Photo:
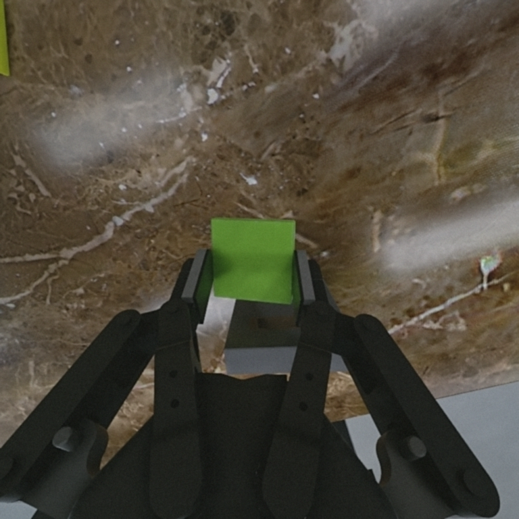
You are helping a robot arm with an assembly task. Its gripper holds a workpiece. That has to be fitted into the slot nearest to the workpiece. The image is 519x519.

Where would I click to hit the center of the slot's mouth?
(293, 321)
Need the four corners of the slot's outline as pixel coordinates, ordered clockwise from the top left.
(257, 318), (328, 315), (333, 325), (256, 328)
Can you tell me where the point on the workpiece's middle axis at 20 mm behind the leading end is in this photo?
(253, 267)
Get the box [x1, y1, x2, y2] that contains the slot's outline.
[256, 315, 333, 328]
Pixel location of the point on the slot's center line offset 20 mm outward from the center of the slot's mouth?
(293, 296)
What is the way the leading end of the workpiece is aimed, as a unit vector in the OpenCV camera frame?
[-0.01, 0.97, 0.24]
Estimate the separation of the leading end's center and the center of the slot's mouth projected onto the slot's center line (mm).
25
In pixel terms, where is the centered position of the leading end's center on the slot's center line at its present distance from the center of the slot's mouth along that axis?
(293, 289)
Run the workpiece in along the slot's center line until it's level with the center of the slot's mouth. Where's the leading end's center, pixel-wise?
(255, 331)
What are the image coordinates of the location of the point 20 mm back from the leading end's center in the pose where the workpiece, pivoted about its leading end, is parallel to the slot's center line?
(250, 268)
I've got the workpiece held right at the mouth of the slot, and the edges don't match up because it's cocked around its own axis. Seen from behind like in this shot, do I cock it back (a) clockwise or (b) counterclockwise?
b
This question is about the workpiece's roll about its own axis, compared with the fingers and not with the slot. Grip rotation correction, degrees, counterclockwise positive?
+11°
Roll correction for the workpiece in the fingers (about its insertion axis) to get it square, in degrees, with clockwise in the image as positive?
-11°
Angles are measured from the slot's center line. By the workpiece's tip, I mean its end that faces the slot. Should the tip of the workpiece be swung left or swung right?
It should be swung right.
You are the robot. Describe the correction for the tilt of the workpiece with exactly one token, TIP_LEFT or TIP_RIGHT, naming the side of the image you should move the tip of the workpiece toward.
TIP_RIGHT
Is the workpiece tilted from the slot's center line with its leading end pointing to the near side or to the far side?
near side
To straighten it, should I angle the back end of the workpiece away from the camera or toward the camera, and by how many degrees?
Toward the camera, 6 degrees
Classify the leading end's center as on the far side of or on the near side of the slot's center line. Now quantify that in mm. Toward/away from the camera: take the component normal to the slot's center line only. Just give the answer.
9 mm to the near side
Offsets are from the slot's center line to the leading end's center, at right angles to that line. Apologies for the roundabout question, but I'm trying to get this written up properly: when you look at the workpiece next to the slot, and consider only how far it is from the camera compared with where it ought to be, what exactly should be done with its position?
Move it farther from the camera
